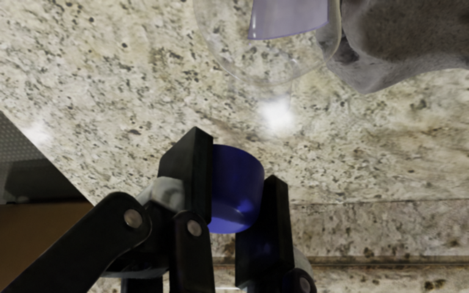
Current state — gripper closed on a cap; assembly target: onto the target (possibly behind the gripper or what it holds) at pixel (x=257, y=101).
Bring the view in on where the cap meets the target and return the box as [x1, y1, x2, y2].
[140, 50, 360, 270]
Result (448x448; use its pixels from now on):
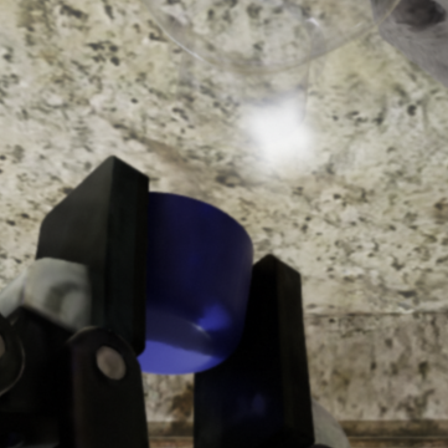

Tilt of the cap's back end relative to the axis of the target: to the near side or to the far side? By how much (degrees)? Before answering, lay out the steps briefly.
If it were straight, the cap would be seen about 57° from end-on
It's seen about 57° from end-on
Its back end leans 57 - 57 = 0°
=> 0°

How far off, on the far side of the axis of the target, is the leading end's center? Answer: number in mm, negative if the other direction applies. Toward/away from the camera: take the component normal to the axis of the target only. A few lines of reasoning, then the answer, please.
Leading end at [167, 242], target at [240, 105]
Gap along the axis ≈ 29.6 mm
Pushed straight on, it lands at [188, 117]
Its miss has a component of 20.1 px to the far side
Scale that way ≈ 3.4 px/mm
Offset = 20.1 / 3.4 = 5.9 mm
=> +5.9

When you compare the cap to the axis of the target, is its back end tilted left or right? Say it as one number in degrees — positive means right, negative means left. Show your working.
Leading end at [167, 242]
20 mm back along its center line: [149, 341]
If it were straight, that would be at [150, 341]
The difference has a component of 1.4 px left
At about 5.96 px/mm, that's 1.4 / 5.96 = 0.2 mm
Its back end leans asin(0.2 / 20) = 1° that way, so its leading end points right
=> -1

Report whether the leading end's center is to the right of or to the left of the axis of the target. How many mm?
9.6 mm left

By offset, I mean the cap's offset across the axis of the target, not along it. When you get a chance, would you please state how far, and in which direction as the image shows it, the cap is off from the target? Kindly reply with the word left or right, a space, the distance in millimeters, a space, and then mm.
left 9.6 mm

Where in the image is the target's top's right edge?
[306, 115]

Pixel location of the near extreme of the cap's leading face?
[173, 191]

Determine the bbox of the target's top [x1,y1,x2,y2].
[174, 58, 306, 148]

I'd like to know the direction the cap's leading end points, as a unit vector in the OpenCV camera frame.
[0.14, -0.80, 0.59]

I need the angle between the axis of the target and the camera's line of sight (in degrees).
48
